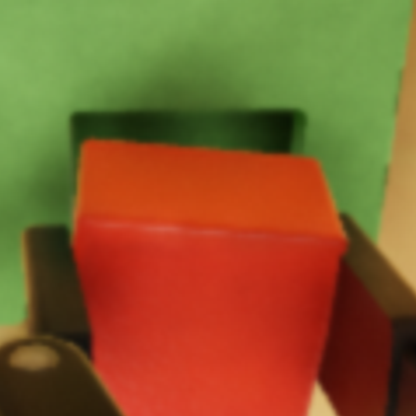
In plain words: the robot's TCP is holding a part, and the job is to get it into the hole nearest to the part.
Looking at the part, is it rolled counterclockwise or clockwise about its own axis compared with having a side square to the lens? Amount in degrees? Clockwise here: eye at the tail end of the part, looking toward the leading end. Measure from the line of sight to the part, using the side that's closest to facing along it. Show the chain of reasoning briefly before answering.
Across its leading end, its midline runs from [72, 236] to [299, 255]
Square to the camera, that would run from [73, 257] to [301, 234]
So it's rolled about 12° clockwise
So: 12 degrees clockwise

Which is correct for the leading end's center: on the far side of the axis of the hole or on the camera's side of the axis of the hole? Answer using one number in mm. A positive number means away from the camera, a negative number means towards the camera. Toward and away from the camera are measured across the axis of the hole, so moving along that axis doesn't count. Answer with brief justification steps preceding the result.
Leading end at [186, 246], hole at [183, 210]
Gap along the axis ≈ 8.6 mm
Pushed straight in, it lands at [182, 218]
Its miss has a component of 7.9 px away from the camera
Scale that way ≈ 5.21 px/mm
Offset = 7.9 / 5.21 = 1.5 mm
So: 1.5

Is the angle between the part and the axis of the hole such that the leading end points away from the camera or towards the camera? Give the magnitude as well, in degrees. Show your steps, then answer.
If it were straight, the part would be seen about 32° from end-on
It's seen about 31° from end-on
Its tail end leans 32 - 31 = 1° towards the camera, so its leading end points away from the camera
So: 1 degree away

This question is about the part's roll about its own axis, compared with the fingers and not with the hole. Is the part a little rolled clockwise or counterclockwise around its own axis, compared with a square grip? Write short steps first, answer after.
Across its leading end, its midline runs from [72, 236] to [299, 255]
Square in the fingers, that would run from [72, 244] to [301, 247]
So it's rolled about 5° clockwise
So: clockwise

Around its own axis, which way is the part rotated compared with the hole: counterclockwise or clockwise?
clockwise

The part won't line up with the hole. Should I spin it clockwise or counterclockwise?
Spin it 5° counterclockwise.
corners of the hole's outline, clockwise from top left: [69, 110], [307, 109], [288, 301], [72, 300]
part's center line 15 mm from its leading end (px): [191, 297]
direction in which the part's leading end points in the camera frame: [0.07, -0.49, 0.87]
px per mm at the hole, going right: 6.1
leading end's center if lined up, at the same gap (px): [186, 237]
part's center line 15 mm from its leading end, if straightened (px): [192, 299]
